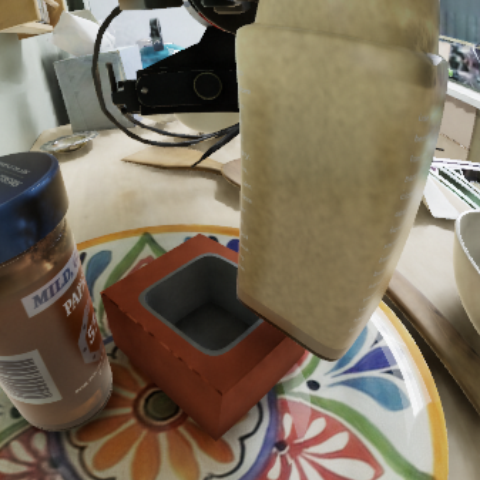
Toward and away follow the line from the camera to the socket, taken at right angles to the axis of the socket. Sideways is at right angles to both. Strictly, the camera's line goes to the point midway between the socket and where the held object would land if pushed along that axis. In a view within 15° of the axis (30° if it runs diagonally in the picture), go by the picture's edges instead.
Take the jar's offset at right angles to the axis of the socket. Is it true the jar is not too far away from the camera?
Yes
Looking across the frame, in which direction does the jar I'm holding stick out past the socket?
To the right.
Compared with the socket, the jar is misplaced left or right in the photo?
Right
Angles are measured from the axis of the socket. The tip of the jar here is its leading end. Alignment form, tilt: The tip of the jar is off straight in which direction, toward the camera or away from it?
The tip is off straight by 3.8° away from the camera.
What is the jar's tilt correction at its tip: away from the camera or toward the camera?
The tip needs 3.8° toward the camera.
